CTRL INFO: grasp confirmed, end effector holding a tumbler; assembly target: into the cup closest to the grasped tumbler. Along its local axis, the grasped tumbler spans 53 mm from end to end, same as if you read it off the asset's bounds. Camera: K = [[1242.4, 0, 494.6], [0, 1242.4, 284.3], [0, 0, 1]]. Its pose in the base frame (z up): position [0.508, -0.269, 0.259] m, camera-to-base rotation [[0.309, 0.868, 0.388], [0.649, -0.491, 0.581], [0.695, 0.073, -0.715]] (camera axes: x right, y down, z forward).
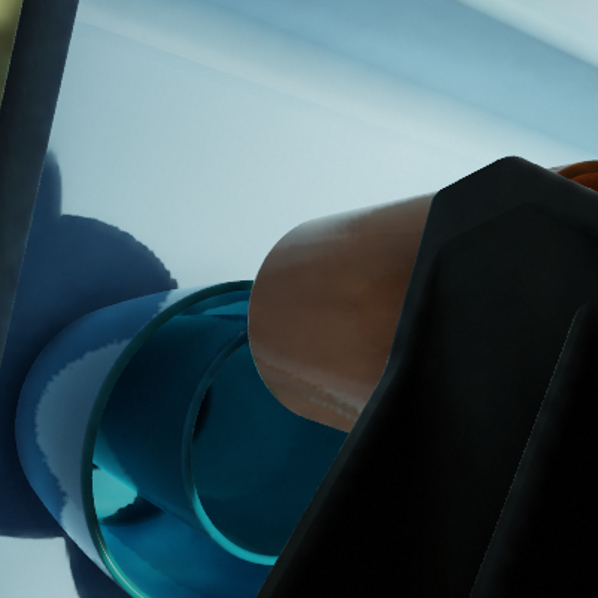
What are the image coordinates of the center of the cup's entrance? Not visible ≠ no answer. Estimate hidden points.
(297, 439)
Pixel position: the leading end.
(329, 318)
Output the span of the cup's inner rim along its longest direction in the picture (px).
239 px
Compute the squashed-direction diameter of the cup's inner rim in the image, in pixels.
189 px
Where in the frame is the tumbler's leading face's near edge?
(245, 296)
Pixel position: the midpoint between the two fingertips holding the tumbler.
(582, 264)
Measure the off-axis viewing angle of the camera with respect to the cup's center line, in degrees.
36.8 deg
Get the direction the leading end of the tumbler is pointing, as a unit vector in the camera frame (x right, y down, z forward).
[-0.72, -0.01, 0.69]
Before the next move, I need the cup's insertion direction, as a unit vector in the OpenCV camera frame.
[-0.69, -0.07, 0.72]
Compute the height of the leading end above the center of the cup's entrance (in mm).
16.0 mm
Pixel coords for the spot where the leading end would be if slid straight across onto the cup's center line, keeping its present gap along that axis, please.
(358, 456)
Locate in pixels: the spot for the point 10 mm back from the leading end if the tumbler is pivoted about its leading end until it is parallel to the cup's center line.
(371, 325)
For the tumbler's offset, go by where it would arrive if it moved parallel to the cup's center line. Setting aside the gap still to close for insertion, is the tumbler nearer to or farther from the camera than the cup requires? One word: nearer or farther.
nearer
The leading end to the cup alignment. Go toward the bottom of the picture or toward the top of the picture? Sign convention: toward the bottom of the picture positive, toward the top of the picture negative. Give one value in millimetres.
+19.2
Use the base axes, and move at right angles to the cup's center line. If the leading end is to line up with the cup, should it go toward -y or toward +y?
-y
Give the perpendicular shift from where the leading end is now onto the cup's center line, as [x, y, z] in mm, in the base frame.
[21.7, -4.7, 0.0]
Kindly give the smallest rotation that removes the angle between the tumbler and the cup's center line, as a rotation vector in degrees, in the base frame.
[3, 2, 0]
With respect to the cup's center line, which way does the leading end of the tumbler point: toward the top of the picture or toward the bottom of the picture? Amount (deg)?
Down, 3.8 deg
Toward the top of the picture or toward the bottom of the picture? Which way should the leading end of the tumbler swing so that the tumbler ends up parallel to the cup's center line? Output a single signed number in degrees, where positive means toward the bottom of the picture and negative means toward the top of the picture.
-3.8
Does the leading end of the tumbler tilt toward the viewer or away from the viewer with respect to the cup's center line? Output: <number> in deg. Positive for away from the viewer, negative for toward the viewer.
-1.2
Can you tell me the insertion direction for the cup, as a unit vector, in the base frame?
[0.00, 0.00, -1.00]
